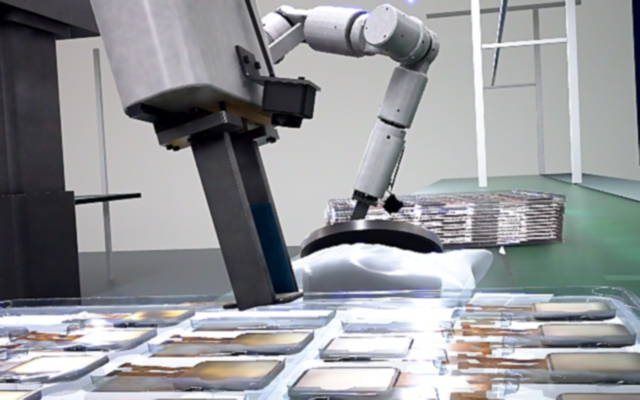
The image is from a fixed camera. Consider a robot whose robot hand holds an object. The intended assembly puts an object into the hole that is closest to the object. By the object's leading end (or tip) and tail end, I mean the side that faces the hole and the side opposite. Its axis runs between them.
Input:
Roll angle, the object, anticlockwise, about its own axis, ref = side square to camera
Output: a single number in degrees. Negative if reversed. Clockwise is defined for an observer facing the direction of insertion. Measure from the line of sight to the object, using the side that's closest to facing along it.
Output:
-19
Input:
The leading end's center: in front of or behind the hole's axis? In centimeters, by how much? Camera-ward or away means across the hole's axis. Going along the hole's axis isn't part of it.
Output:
Can't tell exactly from this view: probably between 0.1 cm in front and 1.1 cm behind. I'd look again from closer, or from another side.
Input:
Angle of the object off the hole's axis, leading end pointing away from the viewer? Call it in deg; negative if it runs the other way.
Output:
-5
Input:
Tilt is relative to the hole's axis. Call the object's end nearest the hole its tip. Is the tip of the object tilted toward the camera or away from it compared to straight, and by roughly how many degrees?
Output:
Toward the camera, 5°
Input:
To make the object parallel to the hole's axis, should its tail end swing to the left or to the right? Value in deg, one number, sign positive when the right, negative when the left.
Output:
4
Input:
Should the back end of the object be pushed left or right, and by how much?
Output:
Right, 4°
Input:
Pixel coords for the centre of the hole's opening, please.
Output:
[263, 313]
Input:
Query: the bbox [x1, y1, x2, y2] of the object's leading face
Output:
[219, 295, 306, 310]
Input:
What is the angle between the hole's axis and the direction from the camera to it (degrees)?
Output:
79
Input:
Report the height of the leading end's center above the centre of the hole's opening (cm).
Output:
0.5
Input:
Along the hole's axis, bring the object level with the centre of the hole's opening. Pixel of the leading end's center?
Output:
[264, 311]
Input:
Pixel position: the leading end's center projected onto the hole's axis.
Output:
[263, 304]
